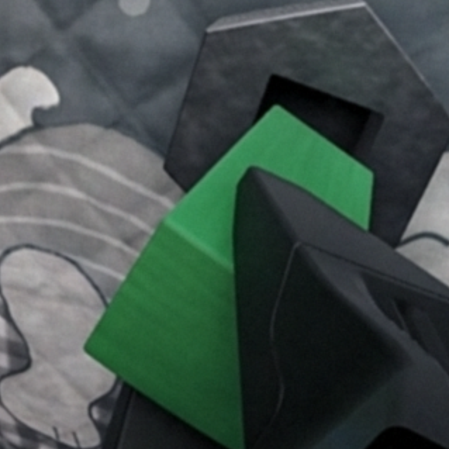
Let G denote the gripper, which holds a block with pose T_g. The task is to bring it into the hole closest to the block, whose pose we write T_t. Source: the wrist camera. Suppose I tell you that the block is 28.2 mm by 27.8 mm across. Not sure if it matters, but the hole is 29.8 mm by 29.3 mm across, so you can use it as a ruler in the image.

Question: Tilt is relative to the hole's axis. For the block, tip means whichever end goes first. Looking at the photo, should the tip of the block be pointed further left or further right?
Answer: It should be pointed further left.
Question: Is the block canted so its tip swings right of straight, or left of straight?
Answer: Right
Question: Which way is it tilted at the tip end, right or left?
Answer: right
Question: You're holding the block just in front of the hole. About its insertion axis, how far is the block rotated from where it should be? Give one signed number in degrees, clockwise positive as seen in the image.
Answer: +14°
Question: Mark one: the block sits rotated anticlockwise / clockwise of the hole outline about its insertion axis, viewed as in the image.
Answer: clockwise
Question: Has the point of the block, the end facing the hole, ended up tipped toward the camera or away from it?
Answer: Away from it
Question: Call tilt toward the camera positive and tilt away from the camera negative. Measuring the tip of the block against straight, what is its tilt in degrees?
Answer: -4°
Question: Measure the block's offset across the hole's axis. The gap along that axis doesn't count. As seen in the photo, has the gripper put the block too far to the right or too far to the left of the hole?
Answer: It has put it too far to the left.
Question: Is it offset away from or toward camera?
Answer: Away
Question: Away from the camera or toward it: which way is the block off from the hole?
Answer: away
